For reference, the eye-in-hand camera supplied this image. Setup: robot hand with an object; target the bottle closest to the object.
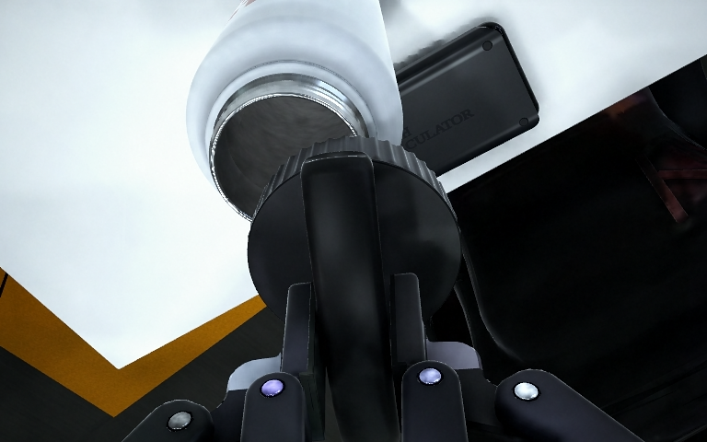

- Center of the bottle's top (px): x=288, y=167
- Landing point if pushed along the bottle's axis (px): x=353, y=198

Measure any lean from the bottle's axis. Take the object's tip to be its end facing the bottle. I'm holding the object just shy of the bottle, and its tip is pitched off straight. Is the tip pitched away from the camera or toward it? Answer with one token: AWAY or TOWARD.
AWAY
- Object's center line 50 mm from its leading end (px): x=356, y=310

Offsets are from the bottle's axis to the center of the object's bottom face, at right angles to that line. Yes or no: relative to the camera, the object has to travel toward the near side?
Yes

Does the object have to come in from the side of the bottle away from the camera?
Yes
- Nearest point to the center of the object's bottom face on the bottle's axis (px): x=284, y=194
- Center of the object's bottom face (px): x=353, y=227
